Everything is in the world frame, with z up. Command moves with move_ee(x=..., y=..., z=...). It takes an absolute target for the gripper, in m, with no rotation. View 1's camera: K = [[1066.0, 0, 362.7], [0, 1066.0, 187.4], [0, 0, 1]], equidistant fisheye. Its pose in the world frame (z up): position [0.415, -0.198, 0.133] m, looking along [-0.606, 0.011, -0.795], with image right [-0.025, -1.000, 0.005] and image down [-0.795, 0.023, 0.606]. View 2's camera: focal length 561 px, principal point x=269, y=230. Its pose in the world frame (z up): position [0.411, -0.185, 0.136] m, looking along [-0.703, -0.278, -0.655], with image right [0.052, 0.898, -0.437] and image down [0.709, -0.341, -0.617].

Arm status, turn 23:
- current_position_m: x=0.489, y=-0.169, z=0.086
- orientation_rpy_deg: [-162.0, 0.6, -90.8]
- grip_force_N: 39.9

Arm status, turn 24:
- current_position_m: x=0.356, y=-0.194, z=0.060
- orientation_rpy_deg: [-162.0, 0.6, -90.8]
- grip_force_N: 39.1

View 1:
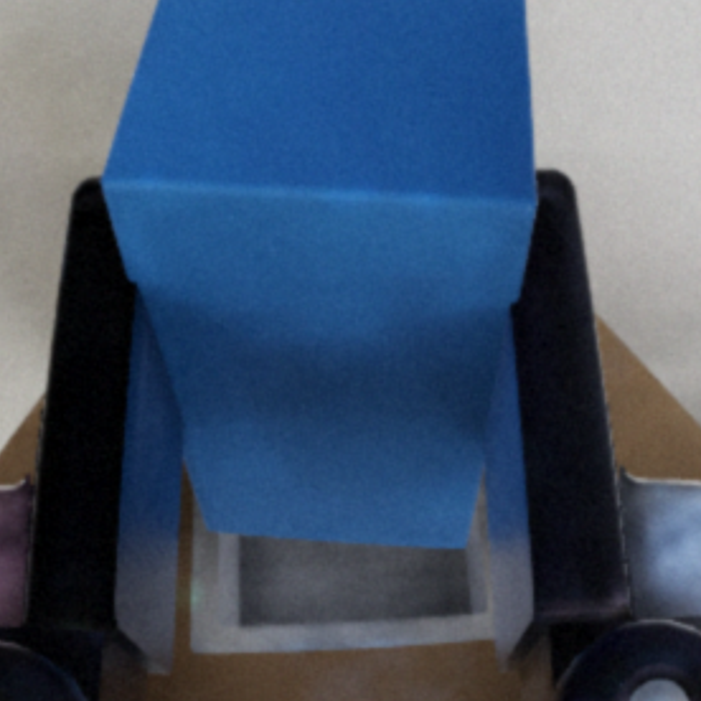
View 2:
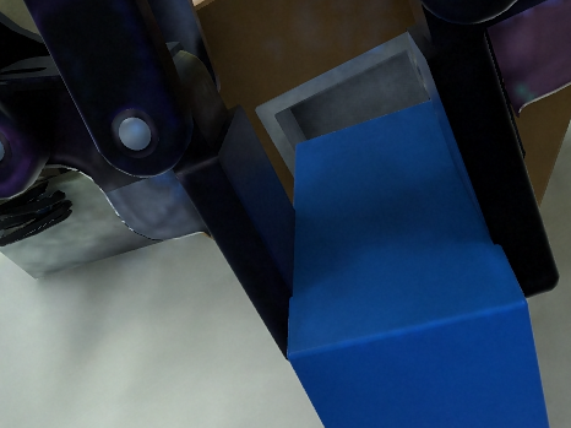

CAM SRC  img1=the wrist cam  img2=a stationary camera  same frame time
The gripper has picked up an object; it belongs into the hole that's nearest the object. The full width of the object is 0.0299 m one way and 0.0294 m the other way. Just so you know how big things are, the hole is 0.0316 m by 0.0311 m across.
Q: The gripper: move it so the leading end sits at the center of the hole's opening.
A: move_ee(x=0.348, y=-0.194, z=0.065)
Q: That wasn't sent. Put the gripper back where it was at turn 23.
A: move_ee(x=0.489, y=-0.169, z=0.086)
